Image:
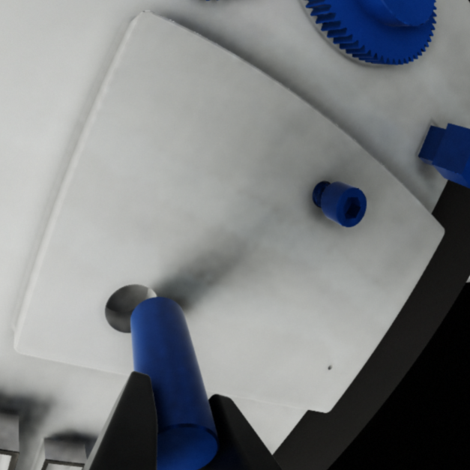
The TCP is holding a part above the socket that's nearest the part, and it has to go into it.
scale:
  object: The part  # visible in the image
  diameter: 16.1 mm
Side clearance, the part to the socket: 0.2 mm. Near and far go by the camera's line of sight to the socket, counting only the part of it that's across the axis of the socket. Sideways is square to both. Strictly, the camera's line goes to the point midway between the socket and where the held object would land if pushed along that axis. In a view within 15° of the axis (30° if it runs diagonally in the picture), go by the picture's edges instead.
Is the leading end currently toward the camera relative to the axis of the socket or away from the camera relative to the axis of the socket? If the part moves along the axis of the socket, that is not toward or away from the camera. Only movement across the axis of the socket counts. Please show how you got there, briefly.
Leading end at (157, 320), socket at (132, 309)
Gap along the axis ≈ 6.6 mm
Pushed straight in, it lands at (151, 309)
Its miss has a component of 8.2 px away from the camera
Scale that way ≈ 2.75 px/mm
Offset = 8.2 / 2.75 = 3.0 mm
Answer: Away

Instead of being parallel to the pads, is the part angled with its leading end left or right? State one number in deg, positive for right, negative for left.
-1

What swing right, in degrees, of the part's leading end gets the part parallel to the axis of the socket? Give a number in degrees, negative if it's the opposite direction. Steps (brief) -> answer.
Leading end at (157, 320)
30 mm back along its center line: (169, 387)
If it were straight, that would be at (190, 383)
The difference has a component of 21.2 px left
At about 4.24 px/mm, that's 21.2 / 4.24 = 5.0 mm
Its rear end leans asin(5.0 / 30) = 10° that way, so its leading end points right
Answer: -10
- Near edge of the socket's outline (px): (121, 287)
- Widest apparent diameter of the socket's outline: 55 px
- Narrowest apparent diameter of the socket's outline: 46 px
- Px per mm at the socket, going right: 3.3
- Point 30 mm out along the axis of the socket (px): (159, 368)
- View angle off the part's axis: 32 degrees
